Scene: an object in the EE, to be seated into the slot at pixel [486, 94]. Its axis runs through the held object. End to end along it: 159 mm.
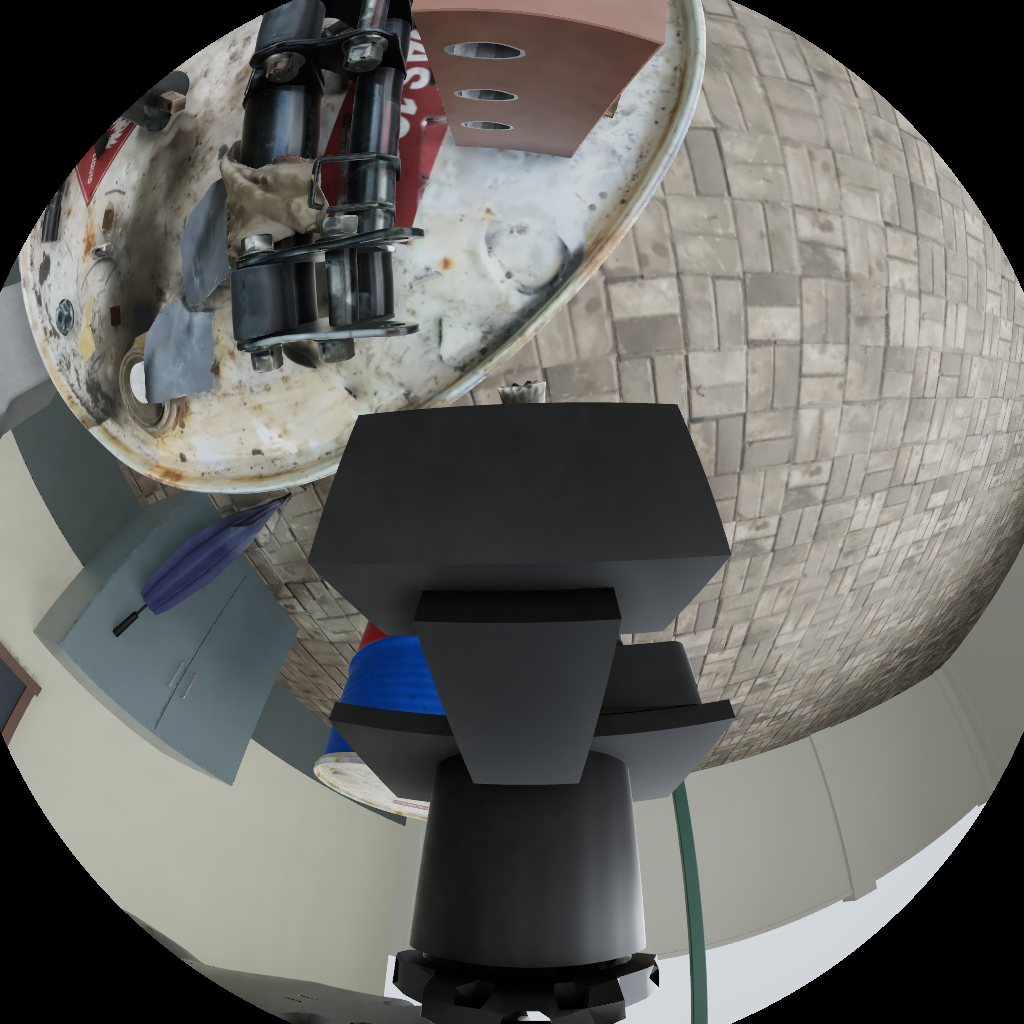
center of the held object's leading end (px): [521, 382]
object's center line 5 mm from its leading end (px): [522, 396]
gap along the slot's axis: 103.7 mm
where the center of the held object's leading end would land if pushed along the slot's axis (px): [561, 91]
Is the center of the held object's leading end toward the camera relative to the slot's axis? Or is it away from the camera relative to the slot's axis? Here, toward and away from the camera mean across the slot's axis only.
toward
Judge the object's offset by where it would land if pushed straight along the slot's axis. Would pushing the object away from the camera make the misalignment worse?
No
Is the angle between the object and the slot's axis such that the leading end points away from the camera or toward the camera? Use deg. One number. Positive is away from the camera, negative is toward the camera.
-2
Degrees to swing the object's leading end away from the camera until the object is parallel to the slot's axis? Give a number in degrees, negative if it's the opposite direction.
2
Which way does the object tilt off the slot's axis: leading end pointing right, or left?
left
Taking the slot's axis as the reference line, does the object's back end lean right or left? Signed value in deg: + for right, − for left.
10
